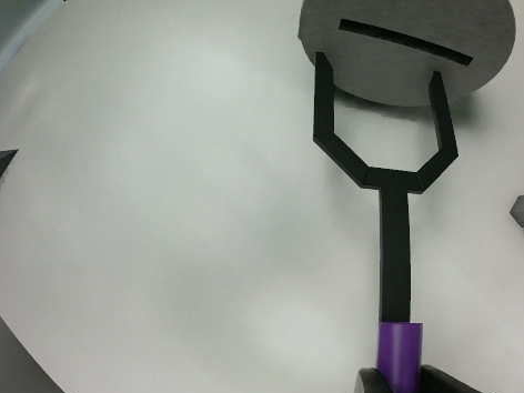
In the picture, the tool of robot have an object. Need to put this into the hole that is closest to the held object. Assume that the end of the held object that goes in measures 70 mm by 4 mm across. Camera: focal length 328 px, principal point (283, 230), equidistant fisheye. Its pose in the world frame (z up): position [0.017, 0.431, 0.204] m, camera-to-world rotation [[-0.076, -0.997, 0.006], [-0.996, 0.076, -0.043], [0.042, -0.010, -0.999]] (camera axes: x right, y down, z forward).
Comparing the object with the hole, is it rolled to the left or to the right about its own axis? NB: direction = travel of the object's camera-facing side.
left

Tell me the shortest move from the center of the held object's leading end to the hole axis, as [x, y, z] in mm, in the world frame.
[1.7, -11.3, 16.6]

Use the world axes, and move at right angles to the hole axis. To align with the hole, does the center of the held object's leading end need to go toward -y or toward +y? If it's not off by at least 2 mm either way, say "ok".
-y

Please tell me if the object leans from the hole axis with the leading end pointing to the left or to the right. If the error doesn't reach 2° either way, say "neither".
left

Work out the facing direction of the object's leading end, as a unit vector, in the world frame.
[0.95, -0.15, -0.26]

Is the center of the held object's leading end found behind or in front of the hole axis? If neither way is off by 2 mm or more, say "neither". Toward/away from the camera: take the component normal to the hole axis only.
behind

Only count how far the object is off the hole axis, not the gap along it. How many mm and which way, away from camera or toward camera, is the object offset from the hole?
11.4 mm away from the camera.
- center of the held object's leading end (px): (380, 62)
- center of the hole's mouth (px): (409, 41)
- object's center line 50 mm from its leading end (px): (389, 139)
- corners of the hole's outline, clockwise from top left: (341, 18), (473, 57), (467, 66), (338, 29)
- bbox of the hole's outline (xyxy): [338, 18, 473, 66]
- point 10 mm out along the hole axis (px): (411, 54)
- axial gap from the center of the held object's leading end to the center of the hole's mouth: 3.6 mm
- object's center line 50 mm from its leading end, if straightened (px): (382, 139)
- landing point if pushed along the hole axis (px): (380, 57)
